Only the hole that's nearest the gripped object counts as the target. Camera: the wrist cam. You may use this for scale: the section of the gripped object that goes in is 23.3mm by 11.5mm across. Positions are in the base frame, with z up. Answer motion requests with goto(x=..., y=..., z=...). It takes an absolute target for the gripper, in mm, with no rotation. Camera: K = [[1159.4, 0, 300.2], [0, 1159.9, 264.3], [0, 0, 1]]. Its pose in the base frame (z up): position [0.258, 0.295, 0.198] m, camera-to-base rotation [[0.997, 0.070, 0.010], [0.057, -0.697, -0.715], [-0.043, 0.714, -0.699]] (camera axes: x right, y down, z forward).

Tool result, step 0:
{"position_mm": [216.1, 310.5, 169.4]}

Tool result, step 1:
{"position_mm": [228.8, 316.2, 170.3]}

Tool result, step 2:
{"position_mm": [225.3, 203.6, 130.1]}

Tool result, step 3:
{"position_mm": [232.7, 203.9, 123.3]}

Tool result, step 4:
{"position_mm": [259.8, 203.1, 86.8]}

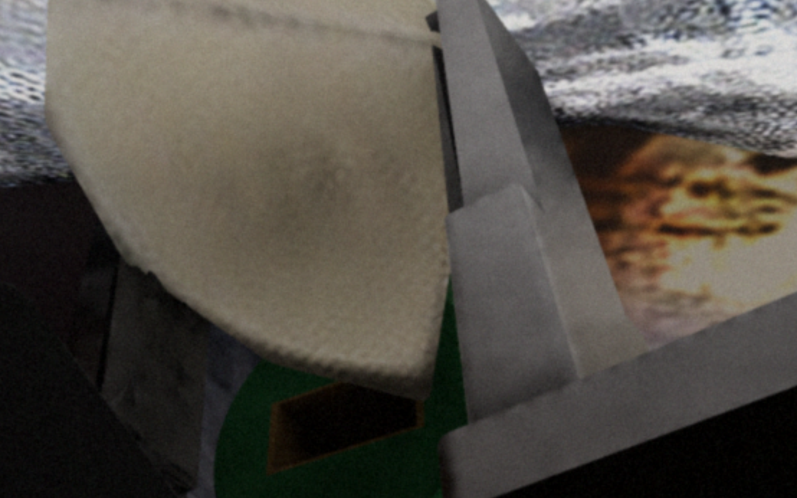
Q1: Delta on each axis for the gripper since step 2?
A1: [34.5, -0.5, -43.3]

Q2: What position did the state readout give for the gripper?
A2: [259.8, 203.1, 86.8]
